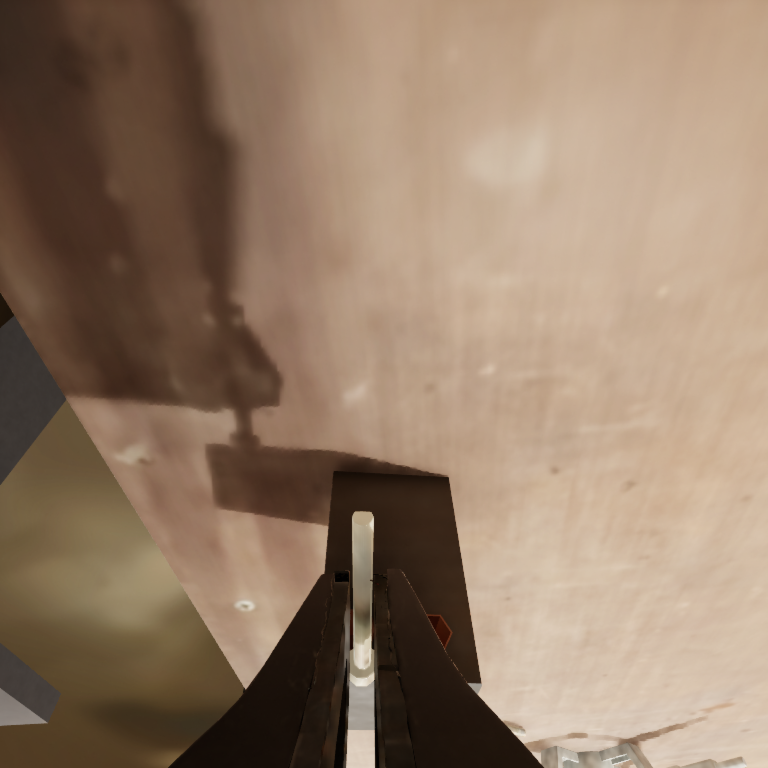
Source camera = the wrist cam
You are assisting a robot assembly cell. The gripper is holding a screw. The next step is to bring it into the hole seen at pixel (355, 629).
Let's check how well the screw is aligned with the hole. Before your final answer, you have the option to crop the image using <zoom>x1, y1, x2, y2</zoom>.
<zoom>220, 478, 510, 768</zoom>
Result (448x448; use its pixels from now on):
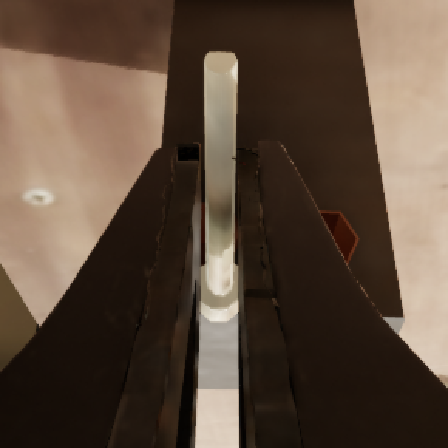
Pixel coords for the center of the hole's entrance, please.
(209, 234)
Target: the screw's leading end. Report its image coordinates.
(219, 296)
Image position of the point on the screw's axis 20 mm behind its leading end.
(220, 201)
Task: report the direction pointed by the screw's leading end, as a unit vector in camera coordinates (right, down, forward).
[-0.03, 0.86, 0.51]
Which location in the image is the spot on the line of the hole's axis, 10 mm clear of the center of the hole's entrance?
(214, 197)
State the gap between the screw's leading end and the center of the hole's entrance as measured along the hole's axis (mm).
1
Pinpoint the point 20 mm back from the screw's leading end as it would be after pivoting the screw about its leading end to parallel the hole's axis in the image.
(232, 221)
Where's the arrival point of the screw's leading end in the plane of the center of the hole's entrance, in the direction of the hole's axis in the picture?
(219, 299)
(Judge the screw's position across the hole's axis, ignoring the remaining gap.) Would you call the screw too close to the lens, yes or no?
Yes
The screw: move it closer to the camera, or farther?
Farther
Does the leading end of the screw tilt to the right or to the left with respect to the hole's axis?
right
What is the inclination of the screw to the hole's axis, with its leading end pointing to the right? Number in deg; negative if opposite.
5
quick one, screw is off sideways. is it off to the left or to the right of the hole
to the right
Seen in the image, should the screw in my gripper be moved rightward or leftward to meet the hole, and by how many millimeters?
Leftward, 3 mm
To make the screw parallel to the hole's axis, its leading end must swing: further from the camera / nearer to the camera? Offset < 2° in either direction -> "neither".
further
